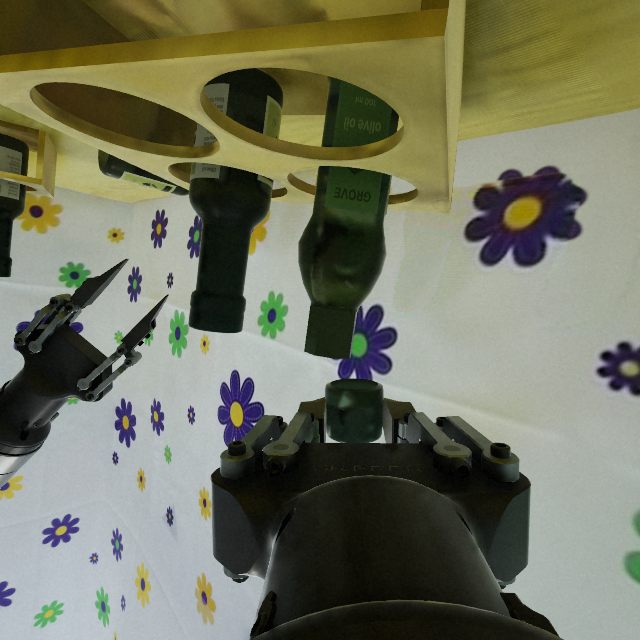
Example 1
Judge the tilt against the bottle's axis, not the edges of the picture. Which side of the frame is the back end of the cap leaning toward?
Right

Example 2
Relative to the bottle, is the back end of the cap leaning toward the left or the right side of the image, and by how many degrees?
Toward the right side, 8 degrees

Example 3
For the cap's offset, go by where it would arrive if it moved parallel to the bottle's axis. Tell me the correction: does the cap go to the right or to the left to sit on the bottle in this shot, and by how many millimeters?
To the left, 16.3 millimeters
